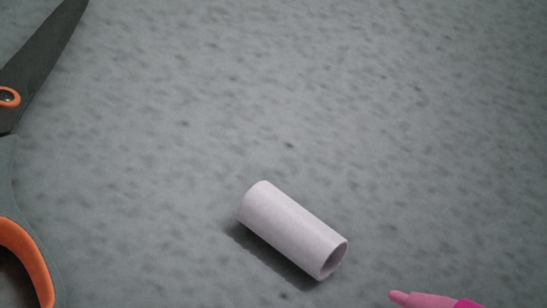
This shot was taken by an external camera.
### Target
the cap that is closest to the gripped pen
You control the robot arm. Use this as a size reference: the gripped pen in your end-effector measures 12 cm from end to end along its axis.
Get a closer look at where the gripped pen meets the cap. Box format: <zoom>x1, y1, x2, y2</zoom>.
<zoom>300, 158, 450, 308</zoom>
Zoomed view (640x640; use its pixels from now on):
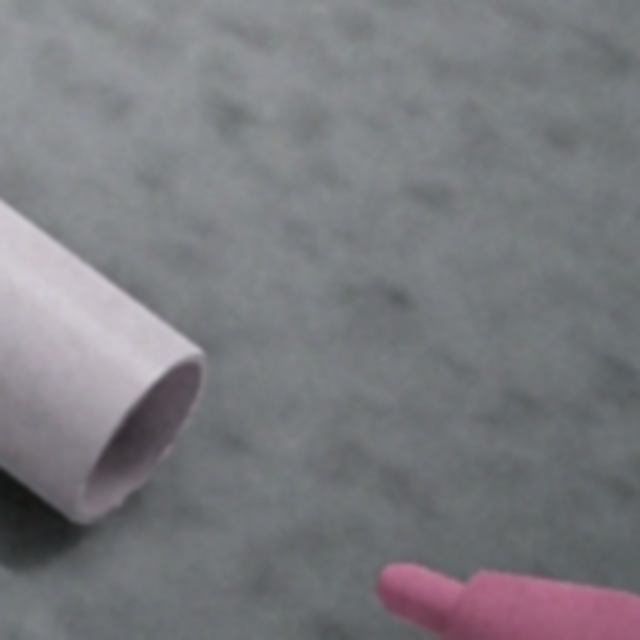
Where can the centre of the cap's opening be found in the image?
[141, 439]
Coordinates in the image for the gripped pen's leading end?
[383, 581]
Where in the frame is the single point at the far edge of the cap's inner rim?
[162, 454]
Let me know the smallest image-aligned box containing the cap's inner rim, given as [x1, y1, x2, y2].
[81, 362, 200, 516]
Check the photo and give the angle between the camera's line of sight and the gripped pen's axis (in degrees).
70
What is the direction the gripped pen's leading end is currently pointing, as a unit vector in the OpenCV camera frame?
[-0.83, -0.32, 0.44]
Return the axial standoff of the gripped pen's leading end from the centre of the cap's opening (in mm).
23.1
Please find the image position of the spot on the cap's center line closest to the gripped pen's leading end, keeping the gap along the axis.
[380, 619]
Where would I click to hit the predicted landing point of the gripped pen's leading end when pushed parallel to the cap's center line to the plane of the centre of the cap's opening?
[142, 399]
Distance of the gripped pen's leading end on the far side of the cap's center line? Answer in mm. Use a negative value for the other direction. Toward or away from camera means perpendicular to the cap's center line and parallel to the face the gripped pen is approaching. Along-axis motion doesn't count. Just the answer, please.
-6.2
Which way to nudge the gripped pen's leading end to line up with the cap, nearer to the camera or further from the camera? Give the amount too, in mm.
6.2 mm further
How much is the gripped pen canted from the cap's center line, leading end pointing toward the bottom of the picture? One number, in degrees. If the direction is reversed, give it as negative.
13
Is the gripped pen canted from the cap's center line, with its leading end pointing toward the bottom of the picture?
yes
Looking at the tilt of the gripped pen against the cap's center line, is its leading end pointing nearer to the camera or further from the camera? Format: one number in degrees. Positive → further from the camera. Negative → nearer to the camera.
7
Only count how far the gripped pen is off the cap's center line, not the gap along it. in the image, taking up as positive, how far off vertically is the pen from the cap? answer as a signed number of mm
+2.4 mm
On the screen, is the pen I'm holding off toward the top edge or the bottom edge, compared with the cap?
top
